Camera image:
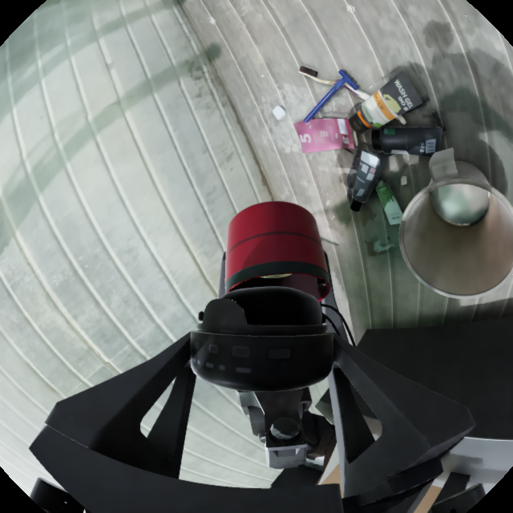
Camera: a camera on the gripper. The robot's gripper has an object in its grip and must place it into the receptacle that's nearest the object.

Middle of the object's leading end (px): (270, 290)
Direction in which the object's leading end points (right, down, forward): [0.02, -0.95, 0.30]

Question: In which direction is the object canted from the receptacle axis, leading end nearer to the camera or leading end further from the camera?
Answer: Nearer

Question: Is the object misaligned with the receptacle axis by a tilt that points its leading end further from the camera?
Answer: No
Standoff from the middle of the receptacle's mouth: 7.1 mm
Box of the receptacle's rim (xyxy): [227, 273, 328, 312]
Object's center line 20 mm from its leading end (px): (270, 330)
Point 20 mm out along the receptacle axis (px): (281, 328)
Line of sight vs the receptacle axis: 69°
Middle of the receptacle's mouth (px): (278, 297)

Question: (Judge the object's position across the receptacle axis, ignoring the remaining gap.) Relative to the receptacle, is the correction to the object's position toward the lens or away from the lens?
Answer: Away from the lens

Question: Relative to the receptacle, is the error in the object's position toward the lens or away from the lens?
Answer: Toward the lens

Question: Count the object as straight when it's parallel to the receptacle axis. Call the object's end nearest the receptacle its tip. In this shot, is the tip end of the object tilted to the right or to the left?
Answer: It's tilted to the right.
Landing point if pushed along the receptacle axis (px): (269, 277)
